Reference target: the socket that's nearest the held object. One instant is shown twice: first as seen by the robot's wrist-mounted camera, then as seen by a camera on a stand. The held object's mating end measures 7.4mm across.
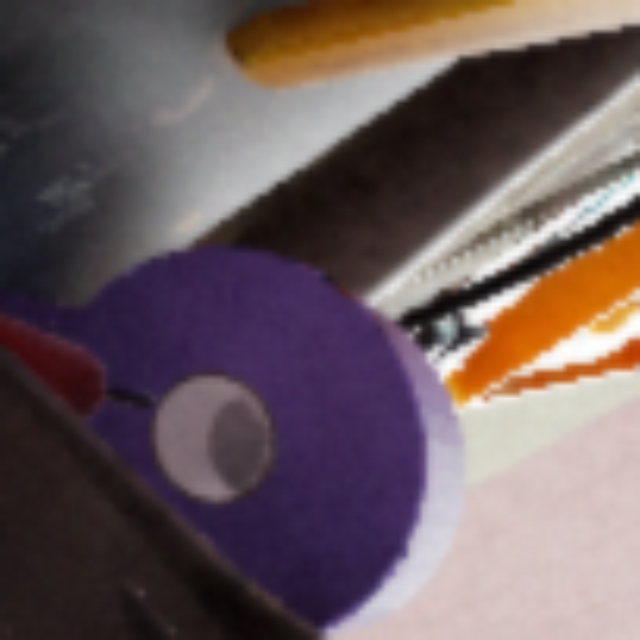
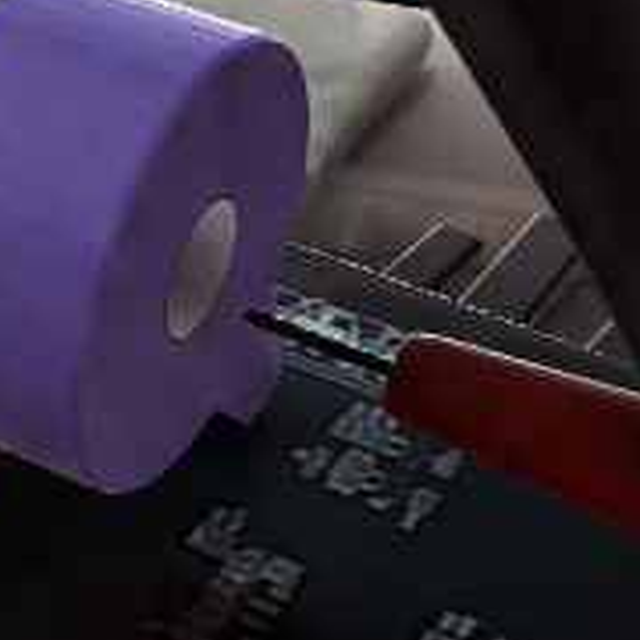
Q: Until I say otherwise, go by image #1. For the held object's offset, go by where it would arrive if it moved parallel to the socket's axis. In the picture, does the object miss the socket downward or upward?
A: It misses upward in the picture.
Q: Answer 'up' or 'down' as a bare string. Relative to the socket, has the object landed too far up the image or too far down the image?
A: up
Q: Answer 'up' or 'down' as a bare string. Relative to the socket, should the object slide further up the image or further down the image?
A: down
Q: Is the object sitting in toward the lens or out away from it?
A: out
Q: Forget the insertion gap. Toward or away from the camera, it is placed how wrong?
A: Too far away from the camera
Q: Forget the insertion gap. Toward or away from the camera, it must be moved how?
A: Toward the camera
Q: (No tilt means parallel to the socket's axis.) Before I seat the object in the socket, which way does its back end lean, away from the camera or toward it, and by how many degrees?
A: Away from the camera, by 9 degrees.
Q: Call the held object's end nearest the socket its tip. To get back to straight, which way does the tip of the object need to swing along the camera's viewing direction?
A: Away from the camera
